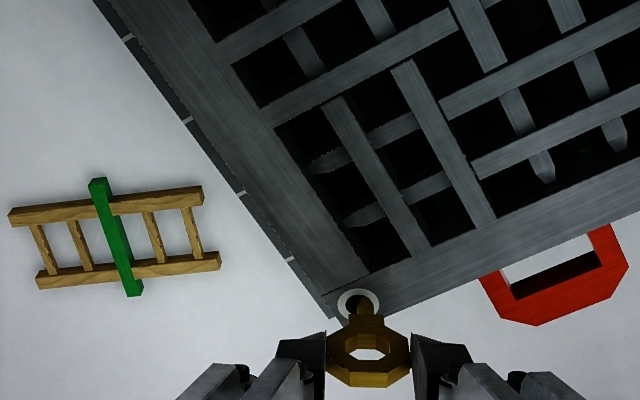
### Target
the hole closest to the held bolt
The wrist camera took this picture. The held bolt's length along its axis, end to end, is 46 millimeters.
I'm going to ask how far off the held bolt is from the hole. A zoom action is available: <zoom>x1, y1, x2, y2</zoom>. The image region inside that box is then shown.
<zoom>320, 270, 420, 370</zoom>
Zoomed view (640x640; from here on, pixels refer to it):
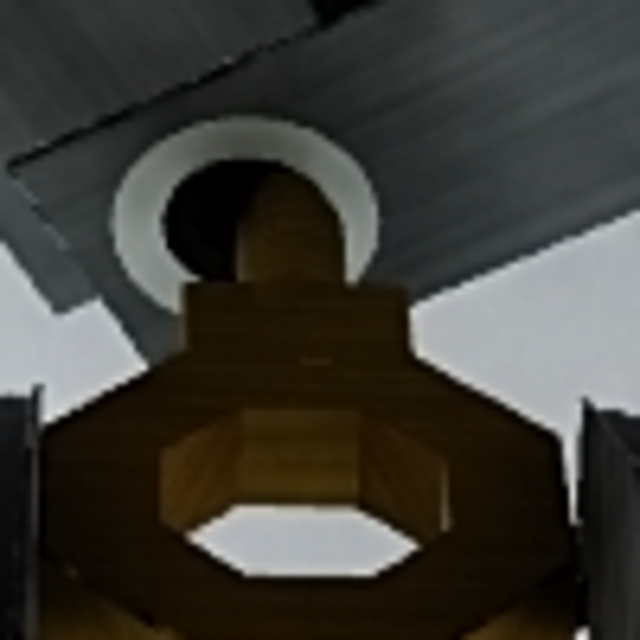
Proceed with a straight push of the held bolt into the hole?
Not yet. Swing the held bolt's tail end 7 deg away from the camera, pivoting on its leading end. Move the held bolt 2.4 mm left and 3.1 mm away from the camera. Then push it straight in.
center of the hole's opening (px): (245, 223)
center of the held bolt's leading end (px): (288, 196)
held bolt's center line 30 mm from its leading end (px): (301, 510)
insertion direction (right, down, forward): [0.03, -0.51, 0.86]
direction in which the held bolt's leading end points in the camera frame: [0.04, -0.39, 0.92]
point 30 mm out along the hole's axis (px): (256, 597)
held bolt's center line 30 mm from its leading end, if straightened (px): (304, 572)
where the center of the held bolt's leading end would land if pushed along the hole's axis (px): (287, 179)
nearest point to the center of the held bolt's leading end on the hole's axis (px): (245, 241)
